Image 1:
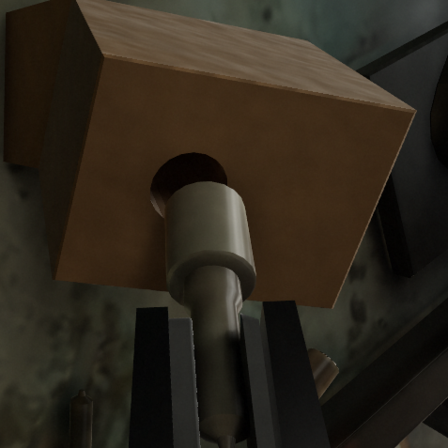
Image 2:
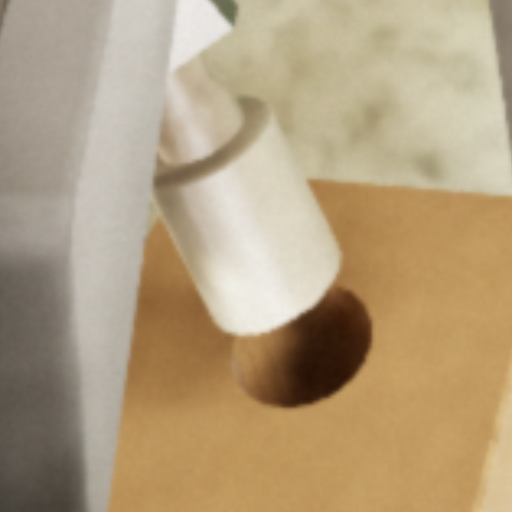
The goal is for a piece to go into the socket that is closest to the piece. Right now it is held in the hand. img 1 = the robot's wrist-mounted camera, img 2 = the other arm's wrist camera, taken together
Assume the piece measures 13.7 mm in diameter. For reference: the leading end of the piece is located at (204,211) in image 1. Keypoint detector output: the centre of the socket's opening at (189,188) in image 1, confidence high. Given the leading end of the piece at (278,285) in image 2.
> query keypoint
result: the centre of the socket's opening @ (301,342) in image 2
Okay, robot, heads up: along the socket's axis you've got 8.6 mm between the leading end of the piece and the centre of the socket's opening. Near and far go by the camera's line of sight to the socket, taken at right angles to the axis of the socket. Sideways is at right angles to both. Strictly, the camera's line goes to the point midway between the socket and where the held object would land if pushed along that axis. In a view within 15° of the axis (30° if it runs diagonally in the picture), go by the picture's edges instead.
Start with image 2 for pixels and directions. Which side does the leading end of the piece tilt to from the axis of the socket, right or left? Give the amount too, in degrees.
right, 7 degrees
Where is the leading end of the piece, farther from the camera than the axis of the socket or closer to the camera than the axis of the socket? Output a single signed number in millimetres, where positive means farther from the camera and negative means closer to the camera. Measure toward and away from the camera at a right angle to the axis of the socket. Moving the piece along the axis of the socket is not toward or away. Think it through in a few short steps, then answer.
Image 2: leading end at (278,285), socket at (301,342)
Image 1: leading end at (204,211), socket at (189,188)
Let g be the gap along the axis, d the offset away from image 2's camera, and s the offset to the right in image 2
s ≈ -0.3 mm
In image 2 it looks 5.5 mm out along the axis: 0.68 g + 0.73 d = 5.5
In image 1 it looks 0.4 mm across the axis (right is positive): -1.0 d + 0.09 s = 0.4
Solving: g = 8.5 mm, d = -0.4 mm
Answer: -0.4
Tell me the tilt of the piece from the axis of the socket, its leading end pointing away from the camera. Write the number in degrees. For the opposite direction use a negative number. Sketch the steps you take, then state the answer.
Leading end at (278,285)
20 mm back along its center line: (191,113)
If it were straight, that would be at (223,131)
The difference has a component of 35.8 px farther from the camera
At about 7.05 px/mm, that's 35.8 / 7.05 = 5.1 mm
Its back end leans asin(5.1 / 20) = 15° that way, so its leading end points closer to the camera
Answer: -15
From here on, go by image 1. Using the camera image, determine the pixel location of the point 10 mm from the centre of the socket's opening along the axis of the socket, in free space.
(203,214)
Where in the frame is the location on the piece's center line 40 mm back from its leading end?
(223,415)
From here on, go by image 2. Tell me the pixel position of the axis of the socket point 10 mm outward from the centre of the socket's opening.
(276,270)
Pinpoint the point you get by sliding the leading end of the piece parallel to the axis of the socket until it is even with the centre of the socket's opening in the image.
(300,347)
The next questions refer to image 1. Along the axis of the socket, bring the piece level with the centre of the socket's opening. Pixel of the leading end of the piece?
(191,189)
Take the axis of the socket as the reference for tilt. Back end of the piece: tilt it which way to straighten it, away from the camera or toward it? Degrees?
Toward the camera, 6°
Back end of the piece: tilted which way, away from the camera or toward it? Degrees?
Away from the camera, 6°
